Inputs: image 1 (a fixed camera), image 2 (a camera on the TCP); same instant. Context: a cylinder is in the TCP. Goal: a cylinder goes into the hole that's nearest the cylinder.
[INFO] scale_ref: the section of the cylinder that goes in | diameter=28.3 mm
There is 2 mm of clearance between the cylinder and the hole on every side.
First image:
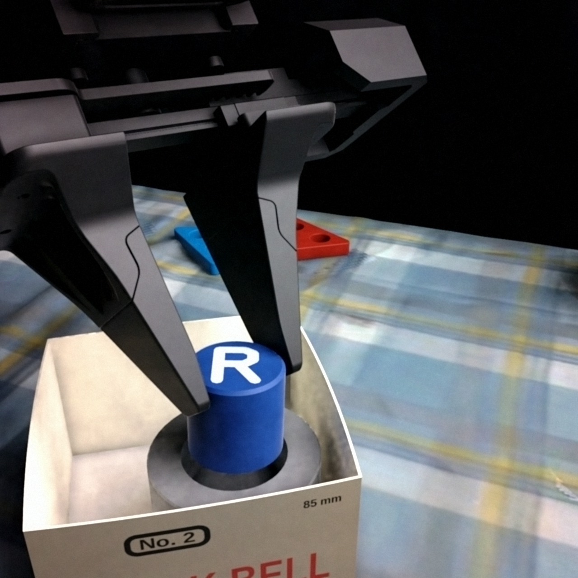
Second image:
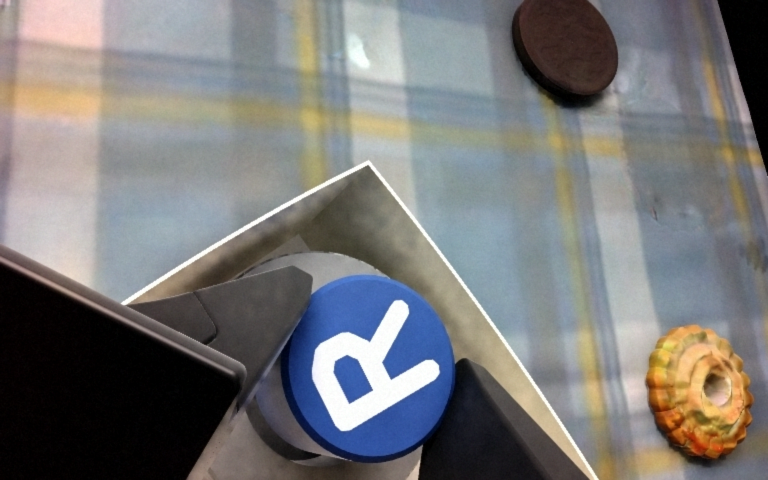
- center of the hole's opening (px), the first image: (234, 451)
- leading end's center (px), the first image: (235, 444)
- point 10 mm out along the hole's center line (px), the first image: (233, 426)
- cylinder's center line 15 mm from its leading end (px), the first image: (235, 404)
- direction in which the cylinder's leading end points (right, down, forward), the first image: [-0.03, 0.89, 0.45]
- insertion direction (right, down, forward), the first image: [0.00, 0.87, 0.50]
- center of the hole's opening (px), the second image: (323, 379)
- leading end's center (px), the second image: (326, 376)
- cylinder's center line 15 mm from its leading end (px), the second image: (347, 371)
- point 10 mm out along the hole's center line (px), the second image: (339, 377)
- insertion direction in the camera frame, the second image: [-0.39, 0.25, 0.89]
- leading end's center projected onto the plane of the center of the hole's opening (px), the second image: (321, 377)
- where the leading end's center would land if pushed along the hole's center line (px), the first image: (236, 451)
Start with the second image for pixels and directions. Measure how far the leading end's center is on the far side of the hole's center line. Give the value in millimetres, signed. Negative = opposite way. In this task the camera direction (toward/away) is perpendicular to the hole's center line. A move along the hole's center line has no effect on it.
-0.2
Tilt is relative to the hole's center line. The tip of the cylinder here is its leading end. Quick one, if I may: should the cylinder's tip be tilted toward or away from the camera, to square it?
Toward
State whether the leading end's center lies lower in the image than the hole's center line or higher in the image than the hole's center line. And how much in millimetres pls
0.5 mm higher
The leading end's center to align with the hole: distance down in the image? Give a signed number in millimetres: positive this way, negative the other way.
+0.5
